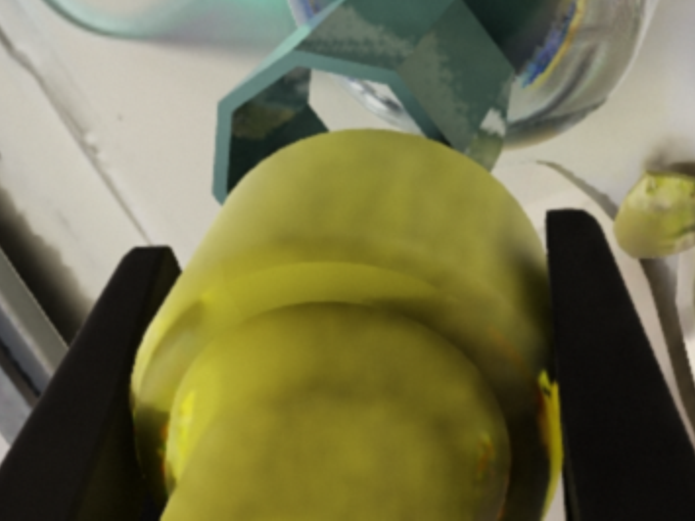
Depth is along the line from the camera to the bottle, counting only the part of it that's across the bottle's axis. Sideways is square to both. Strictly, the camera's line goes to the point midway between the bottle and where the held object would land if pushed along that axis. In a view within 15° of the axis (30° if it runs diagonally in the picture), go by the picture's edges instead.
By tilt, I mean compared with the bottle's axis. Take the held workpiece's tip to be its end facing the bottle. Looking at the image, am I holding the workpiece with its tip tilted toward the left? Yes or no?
Yes

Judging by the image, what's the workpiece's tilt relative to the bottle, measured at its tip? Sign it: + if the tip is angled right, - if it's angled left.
-6°

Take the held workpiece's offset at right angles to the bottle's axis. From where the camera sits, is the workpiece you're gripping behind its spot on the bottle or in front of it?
Behind

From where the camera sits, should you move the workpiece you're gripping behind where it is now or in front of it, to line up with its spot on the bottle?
In front

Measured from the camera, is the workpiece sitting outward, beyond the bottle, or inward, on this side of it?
Outward

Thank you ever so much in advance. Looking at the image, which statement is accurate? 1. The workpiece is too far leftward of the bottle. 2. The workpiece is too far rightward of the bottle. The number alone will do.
2

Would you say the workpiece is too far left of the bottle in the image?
No

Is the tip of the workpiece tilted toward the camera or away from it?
away

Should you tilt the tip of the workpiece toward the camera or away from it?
toward

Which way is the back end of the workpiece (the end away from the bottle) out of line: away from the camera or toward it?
Toward it
